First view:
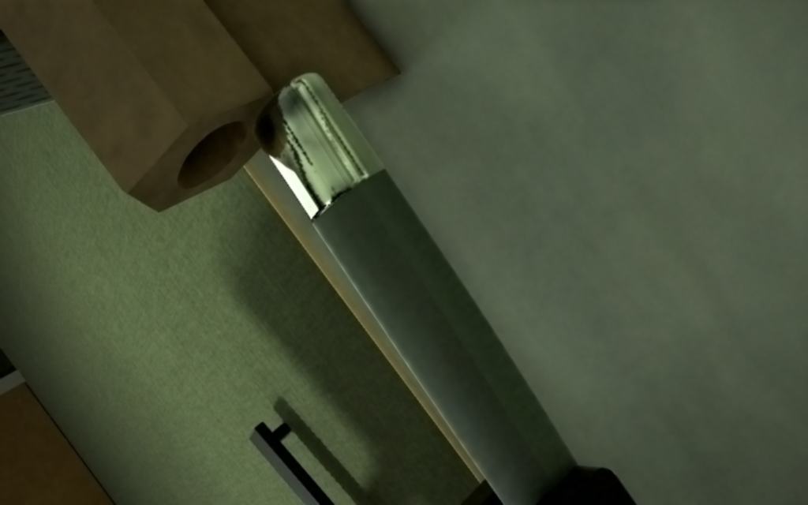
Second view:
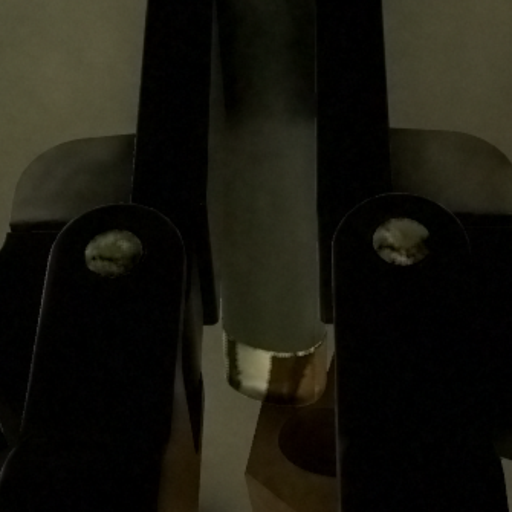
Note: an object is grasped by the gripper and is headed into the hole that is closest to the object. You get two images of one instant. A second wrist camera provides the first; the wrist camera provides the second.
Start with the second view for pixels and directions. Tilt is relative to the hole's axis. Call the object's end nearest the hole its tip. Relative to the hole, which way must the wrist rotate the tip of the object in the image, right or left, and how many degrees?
Right, 4.5 degrees
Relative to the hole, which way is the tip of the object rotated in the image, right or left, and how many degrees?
Left, 4.5 degrees
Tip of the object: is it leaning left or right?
Left.
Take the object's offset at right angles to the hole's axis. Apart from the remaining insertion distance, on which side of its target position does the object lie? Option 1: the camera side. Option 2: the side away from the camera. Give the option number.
2
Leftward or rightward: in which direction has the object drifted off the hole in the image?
Leftward
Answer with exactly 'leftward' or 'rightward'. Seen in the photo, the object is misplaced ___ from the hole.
leftward
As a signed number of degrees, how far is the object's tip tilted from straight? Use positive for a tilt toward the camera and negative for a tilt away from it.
-2.6°
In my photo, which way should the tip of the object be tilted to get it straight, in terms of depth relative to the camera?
Toward the camera
